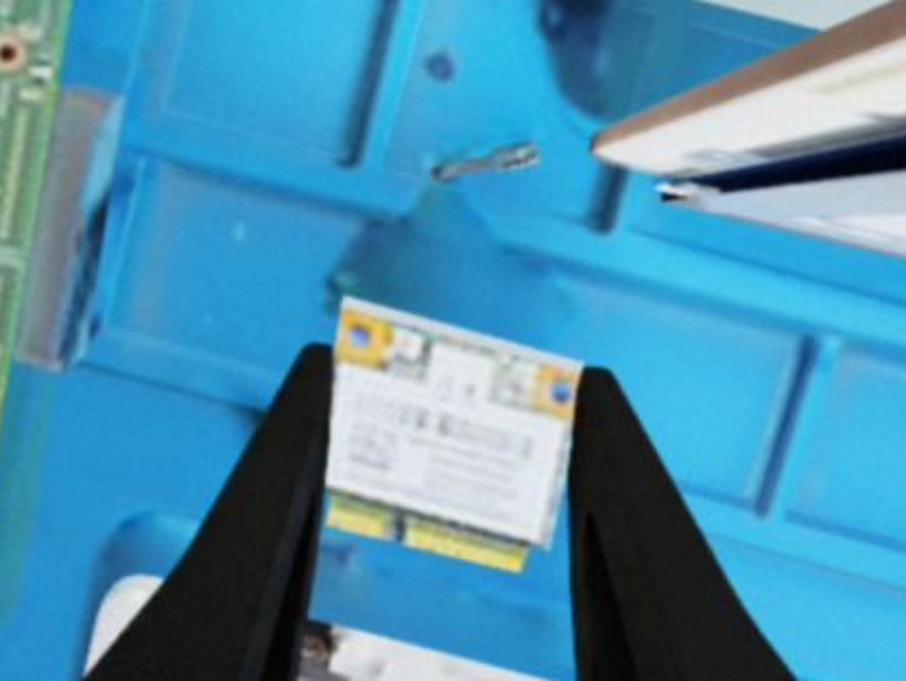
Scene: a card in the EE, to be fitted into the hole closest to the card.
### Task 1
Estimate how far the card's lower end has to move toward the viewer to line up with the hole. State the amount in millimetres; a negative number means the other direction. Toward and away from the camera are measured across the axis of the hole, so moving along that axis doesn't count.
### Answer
+2

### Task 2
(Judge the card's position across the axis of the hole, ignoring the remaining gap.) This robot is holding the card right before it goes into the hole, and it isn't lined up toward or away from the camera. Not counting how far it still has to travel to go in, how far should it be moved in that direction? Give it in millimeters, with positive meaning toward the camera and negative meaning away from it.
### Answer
+2 mm

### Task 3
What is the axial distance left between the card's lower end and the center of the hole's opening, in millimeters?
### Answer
27

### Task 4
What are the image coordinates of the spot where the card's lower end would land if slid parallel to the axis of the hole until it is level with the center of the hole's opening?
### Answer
(443, 346)

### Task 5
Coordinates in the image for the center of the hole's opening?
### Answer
(448, 335)

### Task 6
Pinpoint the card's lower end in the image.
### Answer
(443, 429)

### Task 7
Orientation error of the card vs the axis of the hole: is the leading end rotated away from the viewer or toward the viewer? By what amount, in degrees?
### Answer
4° toward

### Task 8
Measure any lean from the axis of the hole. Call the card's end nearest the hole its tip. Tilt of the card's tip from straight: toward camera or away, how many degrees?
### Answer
Toward, 4°
